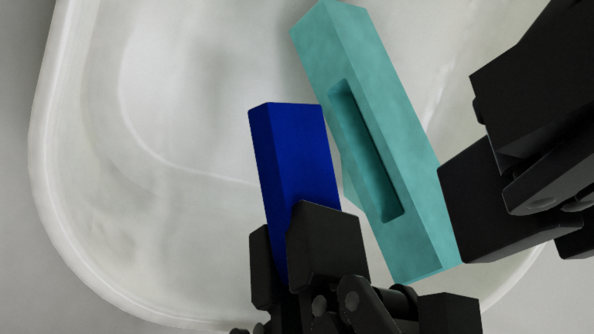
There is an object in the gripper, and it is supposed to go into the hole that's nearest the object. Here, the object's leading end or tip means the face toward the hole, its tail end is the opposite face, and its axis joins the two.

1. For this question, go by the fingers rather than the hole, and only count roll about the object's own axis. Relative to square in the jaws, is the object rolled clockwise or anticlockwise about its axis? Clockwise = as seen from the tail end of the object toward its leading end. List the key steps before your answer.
Across its leading end, its midline runs from [311, 107] to [342, 268]
Square in the fingers, that would run from [296, 116] to [359, 264]
So it's rolled about 16° clockwise
=> clockwise
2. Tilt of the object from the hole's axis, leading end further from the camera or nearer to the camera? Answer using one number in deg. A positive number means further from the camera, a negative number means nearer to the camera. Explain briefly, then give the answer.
If it were straight, the object would be seen about 41° from end-on
It's seen about 41° from end-on
Its tail end leans 41 - 41 = 0°
=> 0
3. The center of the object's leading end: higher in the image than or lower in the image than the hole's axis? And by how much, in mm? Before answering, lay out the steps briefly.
Leading end at [326, 186], hole at [363, 149]
Gap along the axis ≈ 18.4 mm
Pushed straight in, it lands at [369, 181]
Its miss has a component of 32.3 px toward the bottom of the picture
Scale that way ≈ 3.5 px/mm
Offset = 32.3 / 3.5 = 9.2 mm
=> 9.2 mm lower
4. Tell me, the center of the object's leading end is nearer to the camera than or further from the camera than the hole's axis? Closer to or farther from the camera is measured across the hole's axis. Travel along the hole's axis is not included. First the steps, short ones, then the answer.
Leading end at [326, 186], hole at [363, 149]
Gap along the axis ≈ 18.4 mm
Pushed straight in, it lands at [369, 181]
Its miss has a component of 2.5 px nearer to the camera
Scale that way ≈ 2.83 px/mm
Offset = 2.5 / 2.83 = 0.9 mm
=> nearer
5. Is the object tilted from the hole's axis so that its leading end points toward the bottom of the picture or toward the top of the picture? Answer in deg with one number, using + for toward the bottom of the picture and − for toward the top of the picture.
0
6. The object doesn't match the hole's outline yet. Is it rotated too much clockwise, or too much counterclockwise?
It's rotated too much clockwise.
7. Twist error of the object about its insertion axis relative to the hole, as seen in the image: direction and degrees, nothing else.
clockwise 15°
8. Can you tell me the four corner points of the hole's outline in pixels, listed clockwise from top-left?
[326, 92], [345, 76], [405, 213], [382, 224]
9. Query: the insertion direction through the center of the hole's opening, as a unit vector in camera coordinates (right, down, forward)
[0.70, -0.06, 0.71]
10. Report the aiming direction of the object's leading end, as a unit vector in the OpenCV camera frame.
[0.69, -0.06, 0.72]
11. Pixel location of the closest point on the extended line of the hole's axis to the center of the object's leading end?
[320, 151]
